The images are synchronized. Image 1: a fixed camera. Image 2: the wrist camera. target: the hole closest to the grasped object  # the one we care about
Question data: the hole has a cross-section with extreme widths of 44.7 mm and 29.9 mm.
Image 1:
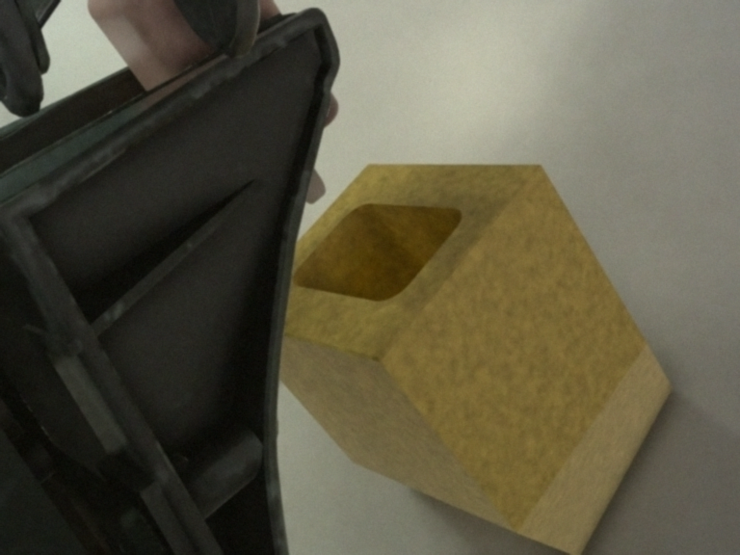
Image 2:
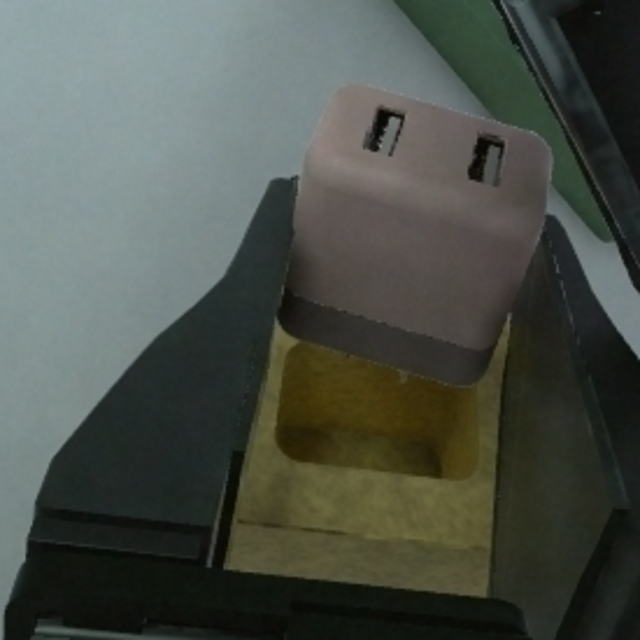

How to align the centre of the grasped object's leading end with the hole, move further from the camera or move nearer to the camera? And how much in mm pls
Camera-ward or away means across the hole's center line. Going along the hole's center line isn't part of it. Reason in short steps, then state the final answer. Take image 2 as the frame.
Image 2: leading end at (373, 365), hole at (379, 407)
Image 1: leading end at (307, 194), hole at (373, 248)
Let g be the gap along the axis, d the offset away from image 2's camera, and s the offset to the right in image 2
s ≈ -4.0 mm
In image 2 it looks 7.4 mm out along the axis: 0.55 g + 0.84 d + 0.01 s = 7.4
In image 1 it looks 19.1 mm out along the axis: 0.89 g + 0.1 d - 0.45 s = 19.1
Solving: g = 19.9 mm, d = -4.2 mm
Answer: Further, 4.2 mm
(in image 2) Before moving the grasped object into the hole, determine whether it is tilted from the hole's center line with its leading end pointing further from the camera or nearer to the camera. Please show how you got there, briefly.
Leading end at (373, 365)
50 mm back along its center line: (423, 191)
If it were straight, that would be at (425, 202)
The difference has a component of 9.7 px further from the camera
At about 4.1 px/mm, that's 9.7 / 4.1 = 2.4 mm
Its tail end leans asin(2.4 / 50) = 3° that way, so its leading end points nearer to the camera
Answer: Nearer
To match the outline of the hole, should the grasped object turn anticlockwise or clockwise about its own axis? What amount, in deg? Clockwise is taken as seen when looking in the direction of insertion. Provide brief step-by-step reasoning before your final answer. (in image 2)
Across its leading end, its midline runs from (340, 355) to (407, 375)
Matched to the hole, that would run from (339, 361) to (407, 370)
So it's rolled about 11° clockwise
Answer: Anticlockwise, 11 deg
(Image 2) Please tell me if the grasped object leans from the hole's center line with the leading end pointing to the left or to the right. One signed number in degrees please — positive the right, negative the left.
+1
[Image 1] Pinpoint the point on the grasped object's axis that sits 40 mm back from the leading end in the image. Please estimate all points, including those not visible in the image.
(206, 49)
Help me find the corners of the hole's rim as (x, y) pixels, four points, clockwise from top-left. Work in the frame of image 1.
(357, 202), (471, 209), (392, 304), (284, 283)
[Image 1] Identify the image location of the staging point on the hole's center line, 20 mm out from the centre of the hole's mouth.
(326, 185)
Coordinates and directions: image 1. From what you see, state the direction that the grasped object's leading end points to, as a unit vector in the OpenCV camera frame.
[0.51, 0.74, 0.45]
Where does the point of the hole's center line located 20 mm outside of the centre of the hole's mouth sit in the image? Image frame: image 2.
(397, 356)
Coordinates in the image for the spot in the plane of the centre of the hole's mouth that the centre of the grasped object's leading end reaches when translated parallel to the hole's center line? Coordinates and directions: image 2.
(357, 417)
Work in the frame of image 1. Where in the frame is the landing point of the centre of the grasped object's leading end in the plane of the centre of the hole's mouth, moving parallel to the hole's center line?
(353, 255)
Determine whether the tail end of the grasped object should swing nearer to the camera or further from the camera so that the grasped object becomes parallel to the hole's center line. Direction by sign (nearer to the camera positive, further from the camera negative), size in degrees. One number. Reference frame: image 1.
+2
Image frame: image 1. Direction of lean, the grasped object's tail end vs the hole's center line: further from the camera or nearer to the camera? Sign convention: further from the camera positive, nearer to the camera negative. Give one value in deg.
+2
